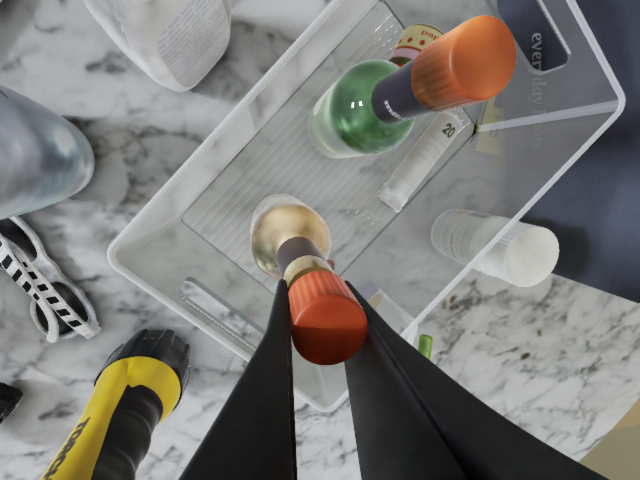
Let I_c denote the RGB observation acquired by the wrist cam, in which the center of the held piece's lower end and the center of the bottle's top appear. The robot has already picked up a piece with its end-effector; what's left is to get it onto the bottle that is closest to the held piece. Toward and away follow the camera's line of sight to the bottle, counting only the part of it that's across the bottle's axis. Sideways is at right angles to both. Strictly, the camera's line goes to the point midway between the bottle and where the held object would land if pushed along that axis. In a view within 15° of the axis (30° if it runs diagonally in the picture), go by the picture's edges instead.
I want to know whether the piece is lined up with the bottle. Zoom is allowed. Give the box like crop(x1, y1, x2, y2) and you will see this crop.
crop(280, 240, 390, 350)
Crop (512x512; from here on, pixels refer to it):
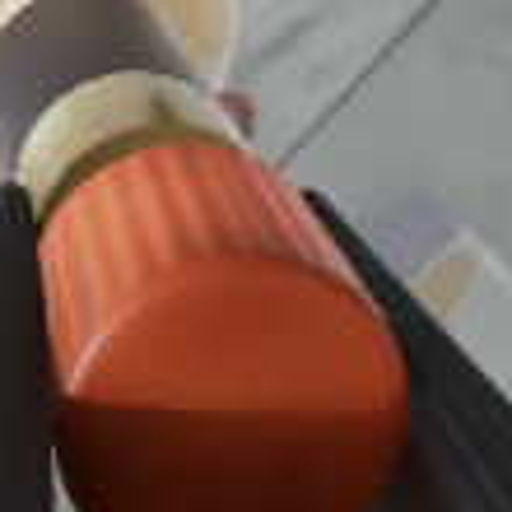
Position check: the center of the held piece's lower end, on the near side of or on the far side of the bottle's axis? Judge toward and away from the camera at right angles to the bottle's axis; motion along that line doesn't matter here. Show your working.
Leading end at x=179, y=286, bottle at x=160, y=245
Gap along the axis ≈ 3.7 mm
Pushed straight on, it lands at x=171, y=268
Its miss has a component of 25.2 px to the far side
Scale that way ≈ 11.41 px/mm
Offset = 25.2 / 11.41 = 2.2 mm
Final answer: Far side
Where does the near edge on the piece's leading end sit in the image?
x=120, y=156
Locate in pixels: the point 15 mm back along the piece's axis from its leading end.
x=218, y=377
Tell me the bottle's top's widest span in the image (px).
256
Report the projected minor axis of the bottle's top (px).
232
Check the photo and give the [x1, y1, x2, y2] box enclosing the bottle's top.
[34, 122, 283, 362]
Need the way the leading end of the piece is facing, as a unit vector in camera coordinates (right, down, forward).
[-0.18, -0.22, 0.96]
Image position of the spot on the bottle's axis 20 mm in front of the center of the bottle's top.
x=213, y=360
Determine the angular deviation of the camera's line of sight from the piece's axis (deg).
26
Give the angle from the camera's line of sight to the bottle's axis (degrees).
25
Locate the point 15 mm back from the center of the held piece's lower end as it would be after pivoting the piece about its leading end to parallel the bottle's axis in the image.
x=221, y=378
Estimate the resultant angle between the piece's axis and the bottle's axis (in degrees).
1
